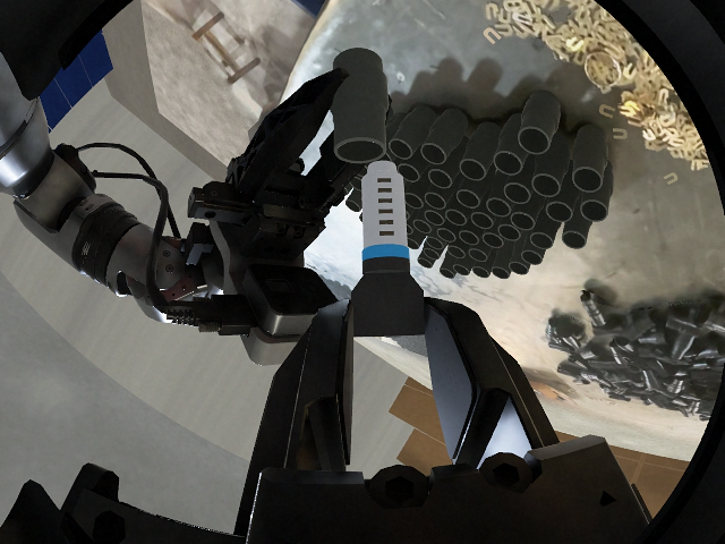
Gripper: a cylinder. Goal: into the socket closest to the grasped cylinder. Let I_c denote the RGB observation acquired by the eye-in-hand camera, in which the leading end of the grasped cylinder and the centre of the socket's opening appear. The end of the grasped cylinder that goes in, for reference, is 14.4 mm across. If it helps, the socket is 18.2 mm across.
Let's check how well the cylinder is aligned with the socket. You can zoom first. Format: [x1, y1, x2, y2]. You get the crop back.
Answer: [250, 30, 510, 290]
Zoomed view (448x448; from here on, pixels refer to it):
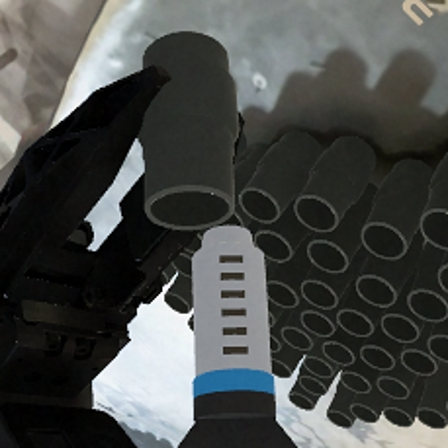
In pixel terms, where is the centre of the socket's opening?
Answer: (189, 211)
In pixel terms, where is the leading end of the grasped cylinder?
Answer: (227, 236)
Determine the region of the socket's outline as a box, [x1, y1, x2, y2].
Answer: [149, 191, 229, 229]
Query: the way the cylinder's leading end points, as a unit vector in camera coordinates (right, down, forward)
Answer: [-0.02, -0.99, 0.16]
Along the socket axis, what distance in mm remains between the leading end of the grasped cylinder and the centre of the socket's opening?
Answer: 12 mm
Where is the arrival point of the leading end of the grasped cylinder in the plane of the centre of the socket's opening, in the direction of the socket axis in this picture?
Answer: (224, 186)
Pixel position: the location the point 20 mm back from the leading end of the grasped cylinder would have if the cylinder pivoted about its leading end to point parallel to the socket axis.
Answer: (232, 328)
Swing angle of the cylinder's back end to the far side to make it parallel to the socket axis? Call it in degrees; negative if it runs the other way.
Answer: 1
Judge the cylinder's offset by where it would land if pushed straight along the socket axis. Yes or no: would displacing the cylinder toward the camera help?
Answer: No
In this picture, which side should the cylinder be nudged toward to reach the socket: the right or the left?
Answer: It should be nudged toward the left.
